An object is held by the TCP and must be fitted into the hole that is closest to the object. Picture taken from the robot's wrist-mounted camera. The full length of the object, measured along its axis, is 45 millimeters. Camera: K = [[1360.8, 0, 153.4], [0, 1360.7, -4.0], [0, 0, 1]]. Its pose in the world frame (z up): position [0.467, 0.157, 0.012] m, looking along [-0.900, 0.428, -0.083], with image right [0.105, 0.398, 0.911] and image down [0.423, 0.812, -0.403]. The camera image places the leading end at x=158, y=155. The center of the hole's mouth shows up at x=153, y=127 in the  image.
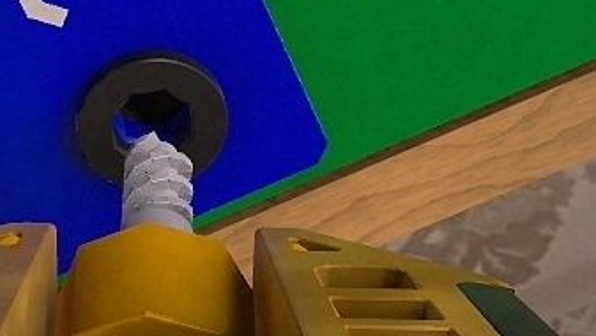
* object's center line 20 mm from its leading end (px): x=156, y=248
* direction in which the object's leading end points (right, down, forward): [0.02, -0.54, 0.84]
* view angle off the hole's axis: 31 deg
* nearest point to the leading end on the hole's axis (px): x=160, y=160
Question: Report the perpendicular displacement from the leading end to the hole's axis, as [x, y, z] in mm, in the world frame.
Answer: [0.0, 0.9, -0.1]
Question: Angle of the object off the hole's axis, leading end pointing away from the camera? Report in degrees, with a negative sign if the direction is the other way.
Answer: -6
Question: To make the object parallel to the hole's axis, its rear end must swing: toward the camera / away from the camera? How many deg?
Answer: toward, 6 deg
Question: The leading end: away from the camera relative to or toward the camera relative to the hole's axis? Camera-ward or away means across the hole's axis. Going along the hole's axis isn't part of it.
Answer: toward
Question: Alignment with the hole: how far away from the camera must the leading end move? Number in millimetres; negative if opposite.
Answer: +1
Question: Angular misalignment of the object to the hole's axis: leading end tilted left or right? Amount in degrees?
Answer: right, 8 deg
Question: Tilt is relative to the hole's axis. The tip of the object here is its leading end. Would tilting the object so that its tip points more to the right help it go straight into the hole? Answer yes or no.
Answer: no
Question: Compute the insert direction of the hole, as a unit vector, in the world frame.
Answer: [-1.00, 0.00, 0.00]
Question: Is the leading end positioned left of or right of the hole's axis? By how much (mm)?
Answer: 0 mm
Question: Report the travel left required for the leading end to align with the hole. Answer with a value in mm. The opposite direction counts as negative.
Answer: 0
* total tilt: 10 deg
